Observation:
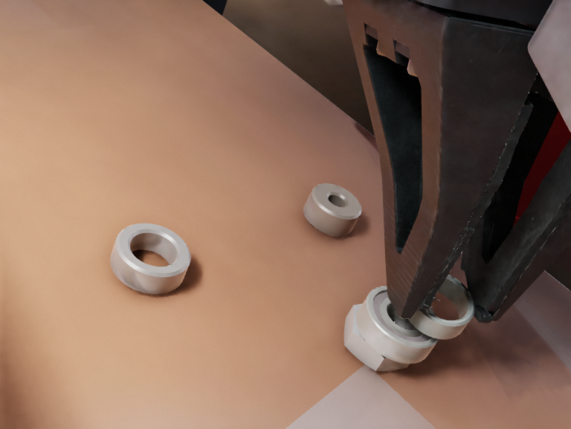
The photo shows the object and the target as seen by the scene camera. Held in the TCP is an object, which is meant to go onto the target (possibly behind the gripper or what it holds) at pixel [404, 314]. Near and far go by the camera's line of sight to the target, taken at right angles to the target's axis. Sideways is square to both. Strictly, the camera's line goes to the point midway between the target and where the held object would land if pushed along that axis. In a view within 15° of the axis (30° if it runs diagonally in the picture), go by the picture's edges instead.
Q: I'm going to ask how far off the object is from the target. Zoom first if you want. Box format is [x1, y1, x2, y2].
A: [341, 190, 571, 420]
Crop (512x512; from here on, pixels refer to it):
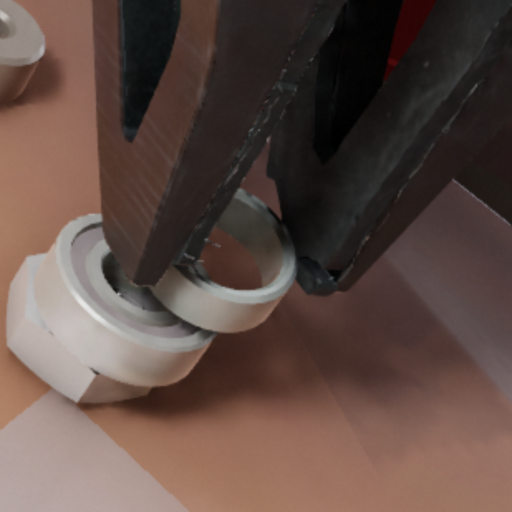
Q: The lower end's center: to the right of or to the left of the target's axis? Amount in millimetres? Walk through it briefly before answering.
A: Lower end at [204, 272], target at [141, 277]
Gap along the axis ≈ 2.7 mm
Pushed straight on, it lands at [194, 287]
Its miss has a component of 50.3 px to the right
Scale that way ≈ 8.66 px/mm
Offset = 50.3 / 8.66 = 5.8 mm
So: right, 5.8 mm
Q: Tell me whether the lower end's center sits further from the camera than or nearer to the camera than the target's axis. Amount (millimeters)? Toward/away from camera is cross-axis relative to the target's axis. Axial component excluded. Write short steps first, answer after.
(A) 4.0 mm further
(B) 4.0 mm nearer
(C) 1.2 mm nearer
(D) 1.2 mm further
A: Lower end at [204, 272], target at [141, 277]
Gap along the axis ≈ 2.7 mm
Pushed straight on, it lands at [194, 287]
Its miss has a component of 20.2 px further from the camera
Scale that way ≈ 5.07 px/mm
Offset = 20.2 / 5.07 = 4.0 mm
So: A
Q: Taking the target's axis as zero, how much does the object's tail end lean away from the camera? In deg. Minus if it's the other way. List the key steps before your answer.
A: If it were straight, the object would be seen about 54° from end-on
It's seen about 44° from end-on
Its tail end leans 54 - 44 = 10° nearer to the camera, so its lower end points further from the camera
So: -10
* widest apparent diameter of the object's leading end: 152 px
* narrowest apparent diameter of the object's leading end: 106 px
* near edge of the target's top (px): [108, 325]
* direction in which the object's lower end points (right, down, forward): [-0.26, 0.66, 0.70]
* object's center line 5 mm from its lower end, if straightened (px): [224, 243]
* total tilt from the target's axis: 10°
